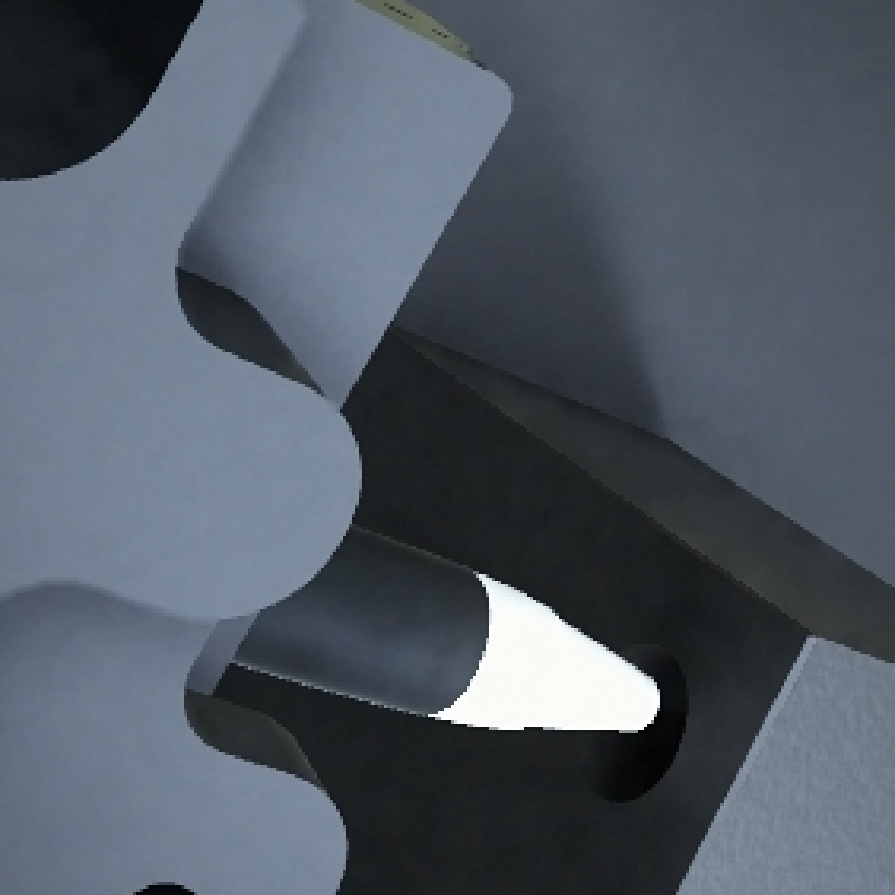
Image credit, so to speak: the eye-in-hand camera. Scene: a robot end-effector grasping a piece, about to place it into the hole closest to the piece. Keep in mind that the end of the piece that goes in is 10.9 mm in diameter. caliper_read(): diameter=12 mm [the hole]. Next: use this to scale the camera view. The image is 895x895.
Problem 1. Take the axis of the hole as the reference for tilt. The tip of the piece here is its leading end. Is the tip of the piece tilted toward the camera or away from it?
toward
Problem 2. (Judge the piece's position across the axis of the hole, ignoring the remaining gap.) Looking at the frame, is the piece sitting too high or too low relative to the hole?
Too high
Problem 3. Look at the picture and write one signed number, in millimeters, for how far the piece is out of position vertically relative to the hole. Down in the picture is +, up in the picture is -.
-1.5 mm
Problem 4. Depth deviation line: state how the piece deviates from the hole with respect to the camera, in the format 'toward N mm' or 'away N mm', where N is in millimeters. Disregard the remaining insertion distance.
toward 4.1 mm
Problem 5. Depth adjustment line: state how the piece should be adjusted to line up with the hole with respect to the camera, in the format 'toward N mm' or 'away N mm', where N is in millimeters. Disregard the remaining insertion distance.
away 4.1 mm
